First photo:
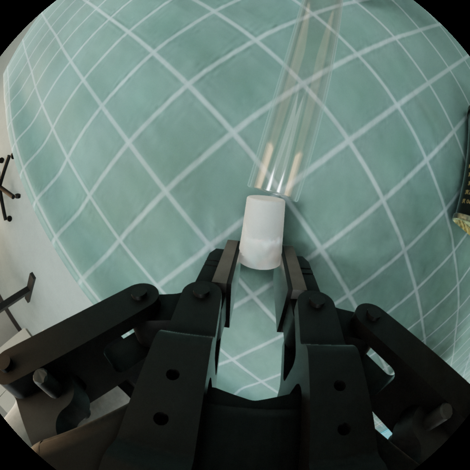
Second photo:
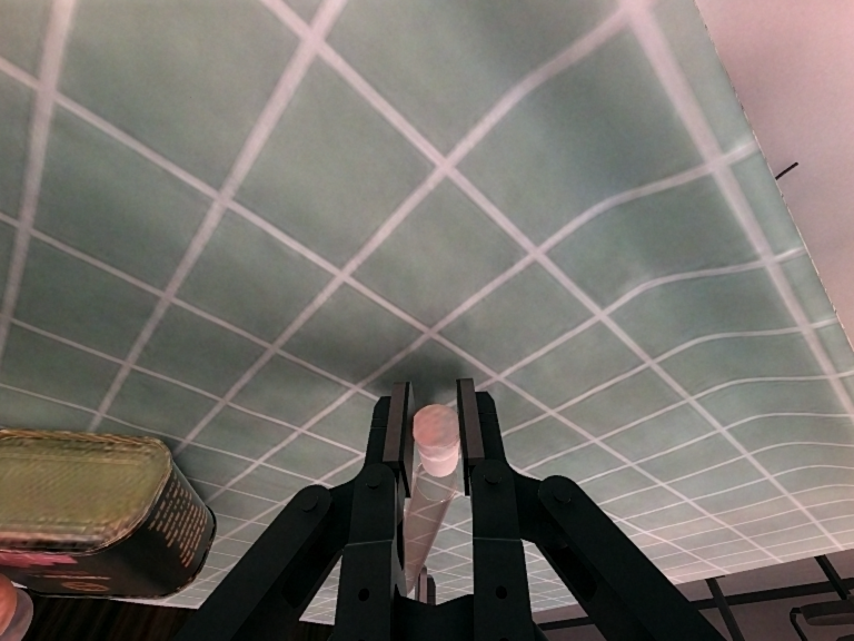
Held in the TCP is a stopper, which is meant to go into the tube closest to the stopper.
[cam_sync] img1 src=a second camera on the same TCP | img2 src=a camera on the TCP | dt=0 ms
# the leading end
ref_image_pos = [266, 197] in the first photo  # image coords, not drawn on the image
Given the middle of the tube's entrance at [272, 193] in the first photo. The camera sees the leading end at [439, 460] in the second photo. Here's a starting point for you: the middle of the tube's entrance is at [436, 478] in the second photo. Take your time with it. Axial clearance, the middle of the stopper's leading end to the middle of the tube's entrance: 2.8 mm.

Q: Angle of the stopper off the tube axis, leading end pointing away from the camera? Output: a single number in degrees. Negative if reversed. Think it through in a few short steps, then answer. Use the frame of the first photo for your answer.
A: Leading end at [266, 197]
20 mm back along its center line: [261, 243]
If it were straight, that would be at [252, 242]
The difference has a component of 0.9 px away from the camera
At about 0.68 px/mm, that's 0.9 / 0.68 = 1.3 mm
Its rear end leans asin(1.3 / 20) = 4° that way, so its leading end points towards the camera
So: -4
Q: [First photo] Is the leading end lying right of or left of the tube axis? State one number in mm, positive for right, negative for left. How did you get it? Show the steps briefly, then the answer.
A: Leading end at [266, 197], tube at [272, 193]
Gap along the axis ≈ 2.8 mm
Pushed straight in, it lands at [268, 191]
Its miss has a component of 4.7 px left
Scale that way ≈ 2.56 px/mm
Offset = 4.7 / 2.56 = 1.8 mm
So: -1.8
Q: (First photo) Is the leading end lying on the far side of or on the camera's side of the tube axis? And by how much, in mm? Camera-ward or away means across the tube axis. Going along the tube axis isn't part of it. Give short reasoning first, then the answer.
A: The first photo: leading end at [266, 197], tube at [272, 193]
The second photo: leading end at [439, 460], tube at [436, 478]
Let g be the gap along the axis, d the offset away from the first photo's camera, and s the offset to the right in the first photo
s ≈ -1.8 mm
In the first photo it looks 2.5 mm out along the axis: 1.0 g - 0.04 d = 2.5
In the second photo it looks 7.5 mm out along the axis: 0.42 g + 0.83 d - 0.36 s = 7.5
Solving: g = 2.8 mm, d = 6.9 mm
So: far side, 6.9 mm
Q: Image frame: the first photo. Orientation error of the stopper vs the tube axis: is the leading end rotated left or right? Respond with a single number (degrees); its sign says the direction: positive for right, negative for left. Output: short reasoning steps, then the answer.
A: Leading end at [266, 197]
20 mm back along its center line: [261, 243]
If it were straight, that would be at [252, 242]
The difference has a component of 9.0 px right
At about 2.31 px/mm, that's 9.0 / 2.31 = 3.9 mm
Its rear end leans asin(3.9 / 20) = 11° that way, so its leading end points left
So: -11
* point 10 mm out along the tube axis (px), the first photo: [264, 218]
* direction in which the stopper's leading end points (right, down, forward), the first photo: [0.07, -0.94, -0.32]
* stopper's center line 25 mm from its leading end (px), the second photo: [436, 428]
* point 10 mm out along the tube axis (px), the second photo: [439, 468]
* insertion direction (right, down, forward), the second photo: [-0.13, 0.72, 0.68]
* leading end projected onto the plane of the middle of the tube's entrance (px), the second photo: [438, 463]
